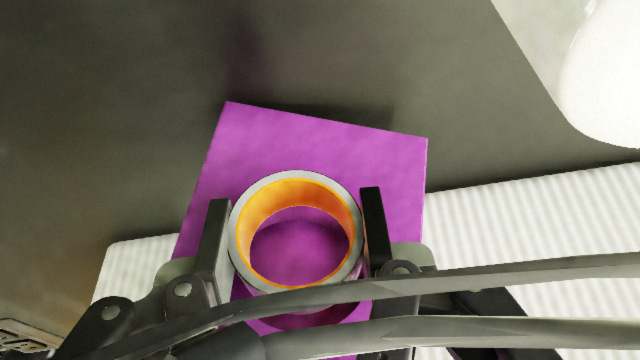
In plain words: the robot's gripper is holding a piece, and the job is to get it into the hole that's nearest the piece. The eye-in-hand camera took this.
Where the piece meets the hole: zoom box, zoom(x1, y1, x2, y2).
zoom(180, 100, 430, 350)
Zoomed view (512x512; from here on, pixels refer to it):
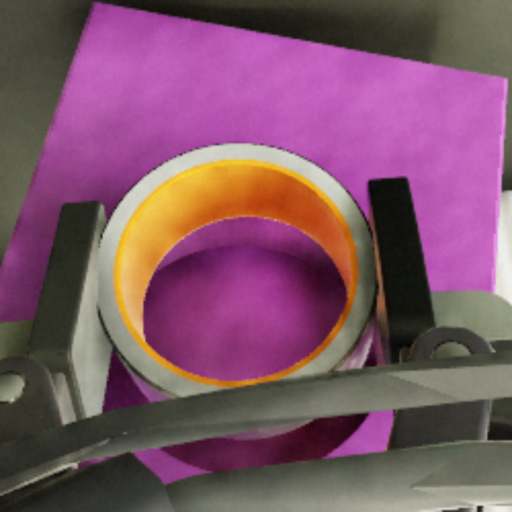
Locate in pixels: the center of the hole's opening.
(247, 335)
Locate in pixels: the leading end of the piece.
(245, 311)
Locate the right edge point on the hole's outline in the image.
(388, 355)
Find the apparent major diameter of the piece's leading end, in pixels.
258
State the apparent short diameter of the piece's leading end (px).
242
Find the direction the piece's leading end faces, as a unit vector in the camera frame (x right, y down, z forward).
[0.00, 0.44, 0.90]
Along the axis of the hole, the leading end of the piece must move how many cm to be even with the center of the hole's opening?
0.3 cm
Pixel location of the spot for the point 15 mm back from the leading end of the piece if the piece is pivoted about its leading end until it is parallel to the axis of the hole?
(250, 275)
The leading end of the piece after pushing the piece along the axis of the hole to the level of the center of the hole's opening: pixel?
(244, 319)
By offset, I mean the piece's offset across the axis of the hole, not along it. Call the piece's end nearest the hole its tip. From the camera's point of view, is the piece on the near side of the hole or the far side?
The far side.
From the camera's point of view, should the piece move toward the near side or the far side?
Toward the near side.
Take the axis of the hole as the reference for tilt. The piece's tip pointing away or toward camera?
away
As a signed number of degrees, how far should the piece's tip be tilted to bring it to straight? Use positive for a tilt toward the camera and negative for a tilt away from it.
+6.9°
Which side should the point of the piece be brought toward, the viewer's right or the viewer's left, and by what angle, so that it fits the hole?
The viewer's left, 4.6°
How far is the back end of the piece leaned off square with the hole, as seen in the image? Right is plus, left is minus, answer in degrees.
-4.6°
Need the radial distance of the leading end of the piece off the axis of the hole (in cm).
0.3
